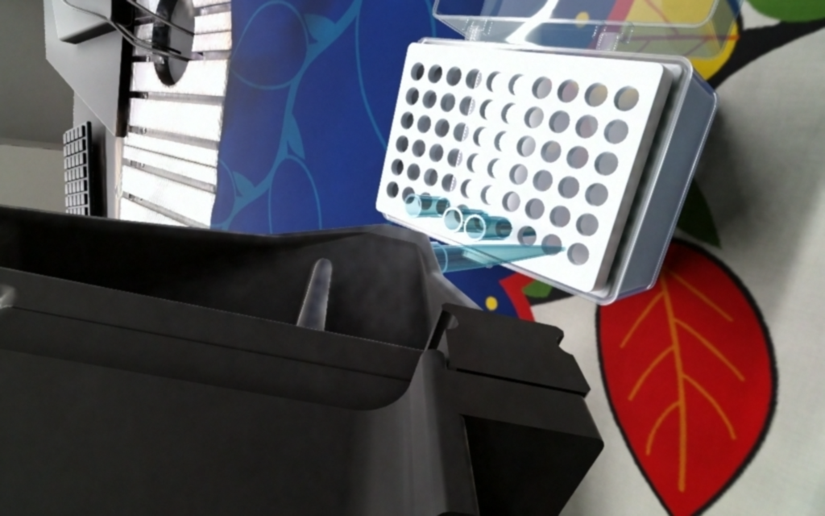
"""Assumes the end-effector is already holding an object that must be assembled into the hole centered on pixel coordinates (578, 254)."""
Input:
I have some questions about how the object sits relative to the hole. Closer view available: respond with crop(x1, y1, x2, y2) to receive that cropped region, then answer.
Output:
crop(490, 160, 660, 330)
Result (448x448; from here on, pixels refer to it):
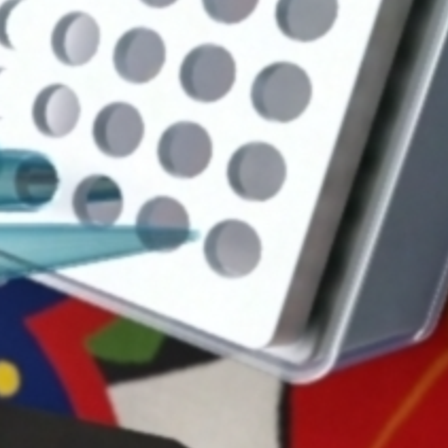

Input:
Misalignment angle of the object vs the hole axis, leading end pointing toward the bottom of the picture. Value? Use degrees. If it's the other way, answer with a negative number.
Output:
-1

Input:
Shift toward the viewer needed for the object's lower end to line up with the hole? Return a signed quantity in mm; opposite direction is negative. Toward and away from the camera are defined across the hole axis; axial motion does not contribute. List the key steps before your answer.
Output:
Leading end at (196, 234), hole at (232, 249)
Gap along the axis ≈ 17.0 mm
Pushed straight in, it lands at (254, 231)
Its miss has a component of 23.6 px toward the viewer
Scale that way ≈ 7.36 px/mm
Offset = 23.6 / 7.36 = 3.2 mm
So: -3.2

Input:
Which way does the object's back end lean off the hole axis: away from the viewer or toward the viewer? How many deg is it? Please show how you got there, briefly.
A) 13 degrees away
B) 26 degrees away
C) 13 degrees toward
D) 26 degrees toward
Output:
If it were straight, the object would be seen about 25° from end-on
It's seen about 38° from end-on
Its back end leans 38 - 25 = 13° away from the viewer, so its leading end points toward the viewer
So: A
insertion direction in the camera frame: [0.67, -0.04, 0.74]
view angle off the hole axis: 24 degrees
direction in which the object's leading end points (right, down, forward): [0.81, -0.06, 0.58]
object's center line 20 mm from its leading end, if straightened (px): (115, 239)
